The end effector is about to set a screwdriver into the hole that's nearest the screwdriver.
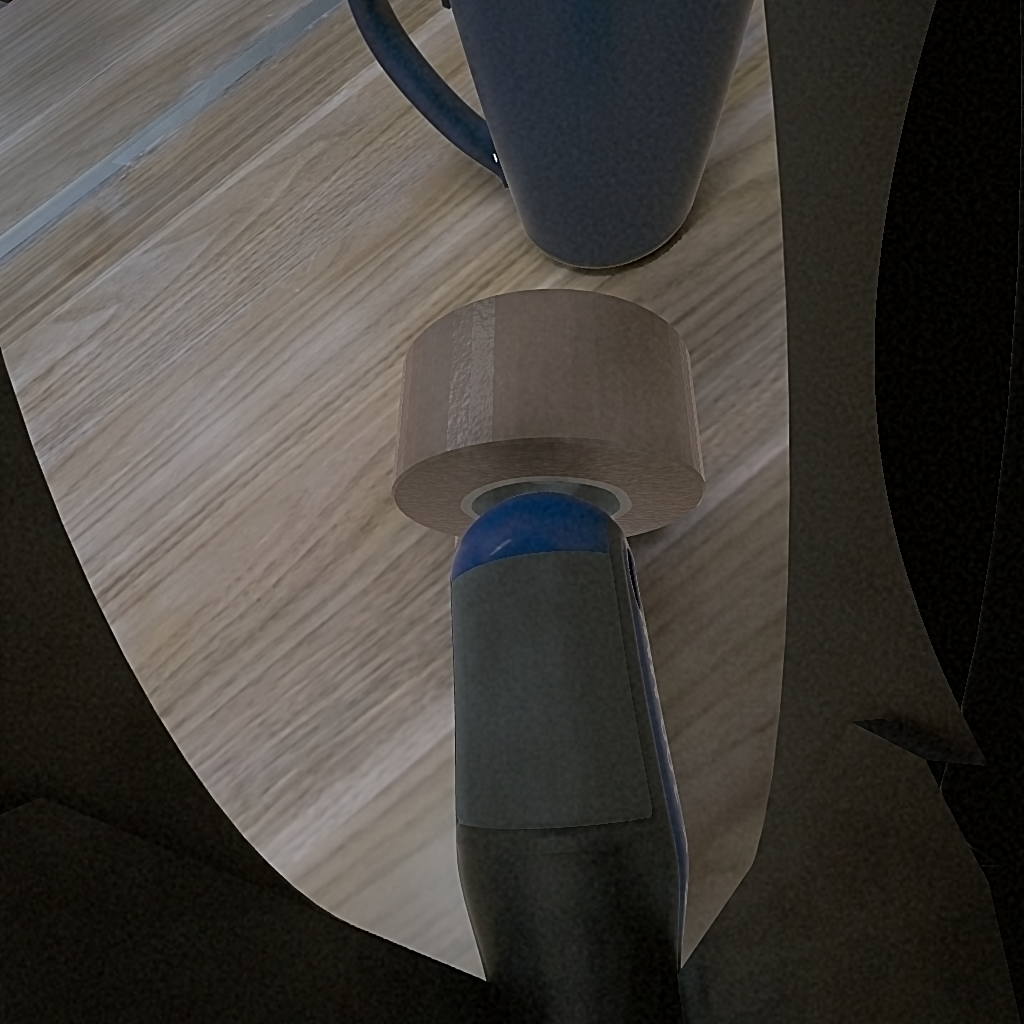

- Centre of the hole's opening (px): [545, 508]
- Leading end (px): [534, 504]
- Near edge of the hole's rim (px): [545, 480]
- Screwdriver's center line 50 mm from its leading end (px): [565, 793]
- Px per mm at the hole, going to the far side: 1.4
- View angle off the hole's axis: 71°
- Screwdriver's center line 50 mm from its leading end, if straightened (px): [536, 788]
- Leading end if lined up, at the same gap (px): [545, 529]
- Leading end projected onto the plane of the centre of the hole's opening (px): [534, 480]
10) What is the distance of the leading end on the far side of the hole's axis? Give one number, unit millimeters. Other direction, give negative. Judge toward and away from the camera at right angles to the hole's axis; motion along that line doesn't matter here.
-17.9
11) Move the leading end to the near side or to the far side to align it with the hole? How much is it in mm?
Far side, 17.9 mm
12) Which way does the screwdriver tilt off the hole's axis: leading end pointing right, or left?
Left
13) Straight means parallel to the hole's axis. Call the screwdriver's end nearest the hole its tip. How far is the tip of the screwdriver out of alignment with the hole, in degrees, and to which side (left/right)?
5 degrees, left
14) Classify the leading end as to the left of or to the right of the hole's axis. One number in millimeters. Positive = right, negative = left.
-2.3
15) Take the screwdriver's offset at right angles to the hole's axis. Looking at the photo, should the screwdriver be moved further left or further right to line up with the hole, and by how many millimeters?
Further right, 2.3 mm
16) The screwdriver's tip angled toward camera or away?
away
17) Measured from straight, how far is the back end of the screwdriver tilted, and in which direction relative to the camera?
7°, toward the camera
